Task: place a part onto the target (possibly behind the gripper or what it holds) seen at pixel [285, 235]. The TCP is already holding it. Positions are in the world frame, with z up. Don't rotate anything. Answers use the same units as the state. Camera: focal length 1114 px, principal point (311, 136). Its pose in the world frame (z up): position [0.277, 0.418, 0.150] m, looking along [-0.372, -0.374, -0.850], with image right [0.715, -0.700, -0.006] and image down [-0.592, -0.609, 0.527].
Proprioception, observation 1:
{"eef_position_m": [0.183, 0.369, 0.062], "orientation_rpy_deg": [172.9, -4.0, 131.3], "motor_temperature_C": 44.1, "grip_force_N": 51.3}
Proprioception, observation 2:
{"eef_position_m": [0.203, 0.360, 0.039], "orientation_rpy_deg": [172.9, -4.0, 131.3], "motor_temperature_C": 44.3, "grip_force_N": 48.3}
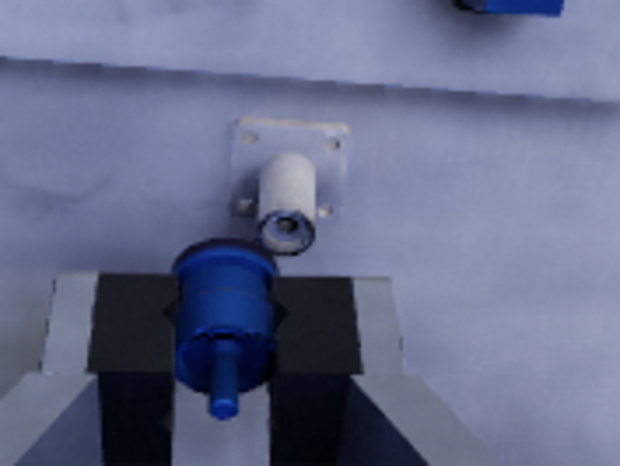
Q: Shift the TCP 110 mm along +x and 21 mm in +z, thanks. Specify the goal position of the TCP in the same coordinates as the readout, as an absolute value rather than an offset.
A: [0.313, 0.360, 0.060]
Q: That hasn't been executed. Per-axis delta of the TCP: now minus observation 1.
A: [0.020, -0.009, -0.023]
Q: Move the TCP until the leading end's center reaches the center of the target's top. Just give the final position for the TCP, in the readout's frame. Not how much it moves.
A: [0.206, 0.352, 0.026]
